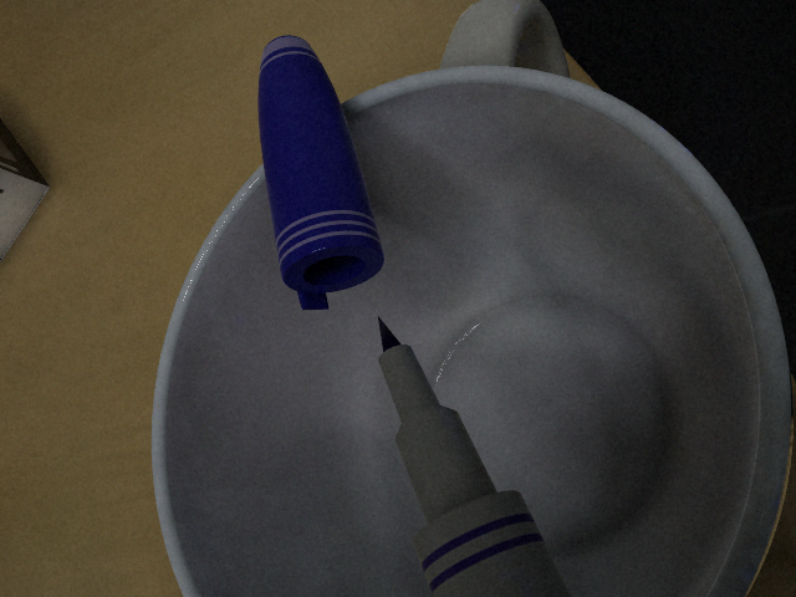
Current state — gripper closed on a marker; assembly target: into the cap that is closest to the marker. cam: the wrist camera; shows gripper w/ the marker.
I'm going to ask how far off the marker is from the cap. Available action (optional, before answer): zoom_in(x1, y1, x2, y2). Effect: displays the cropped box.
zoom_in(180, 180, 490, 490)
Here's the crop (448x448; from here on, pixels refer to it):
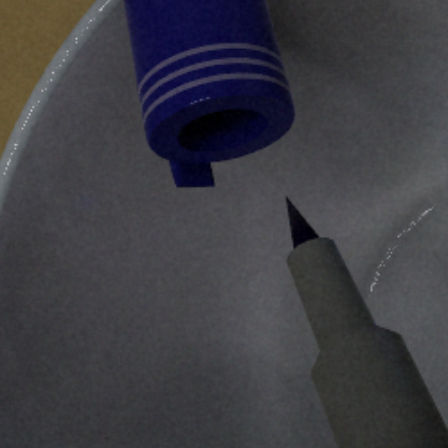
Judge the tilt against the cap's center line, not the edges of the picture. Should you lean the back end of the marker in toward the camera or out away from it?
away
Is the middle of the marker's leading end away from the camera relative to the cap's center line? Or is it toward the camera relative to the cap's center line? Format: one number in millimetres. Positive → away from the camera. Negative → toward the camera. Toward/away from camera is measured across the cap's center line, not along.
-3.8
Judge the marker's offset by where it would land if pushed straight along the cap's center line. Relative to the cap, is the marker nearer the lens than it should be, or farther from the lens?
Nearer
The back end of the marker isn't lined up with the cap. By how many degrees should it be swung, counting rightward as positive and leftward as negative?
-8°
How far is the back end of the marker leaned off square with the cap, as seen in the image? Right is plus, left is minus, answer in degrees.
8°
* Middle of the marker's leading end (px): (285, 195)
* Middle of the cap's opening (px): (222, 131)
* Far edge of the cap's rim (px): (227, 149)
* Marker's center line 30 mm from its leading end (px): (393, 440)
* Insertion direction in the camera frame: [-0.23, -0.90, 0.37]
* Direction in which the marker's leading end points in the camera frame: [-0.36, -0.76, 0.53]
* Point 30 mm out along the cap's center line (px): (276, 376)
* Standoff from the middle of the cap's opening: 11.3 mm
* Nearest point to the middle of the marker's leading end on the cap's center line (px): (241, 217)
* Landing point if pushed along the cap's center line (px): (264, 107)
